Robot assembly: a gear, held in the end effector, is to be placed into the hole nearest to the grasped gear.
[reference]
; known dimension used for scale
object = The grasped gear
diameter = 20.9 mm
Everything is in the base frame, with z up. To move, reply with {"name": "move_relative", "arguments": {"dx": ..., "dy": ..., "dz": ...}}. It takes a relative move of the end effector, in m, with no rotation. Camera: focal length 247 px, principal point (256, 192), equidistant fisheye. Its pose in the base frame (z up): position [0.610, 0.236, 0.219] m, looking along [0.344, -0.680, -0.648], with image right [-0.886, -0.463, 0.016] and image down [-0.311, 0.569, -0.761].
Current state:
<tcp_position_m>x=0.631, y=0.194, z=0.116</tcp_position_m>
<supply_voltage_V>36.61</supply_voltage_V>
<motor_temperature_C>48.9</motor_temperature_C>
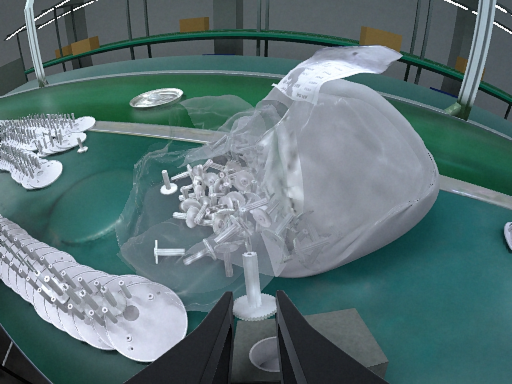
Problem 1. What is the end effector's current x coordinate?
0.631 m
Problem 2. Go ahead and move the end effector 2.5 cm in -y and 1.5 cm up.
{"name": "move_relative", "arguments": {"dx": 0.000, "dy": -0.025, "dz": 0.015}}
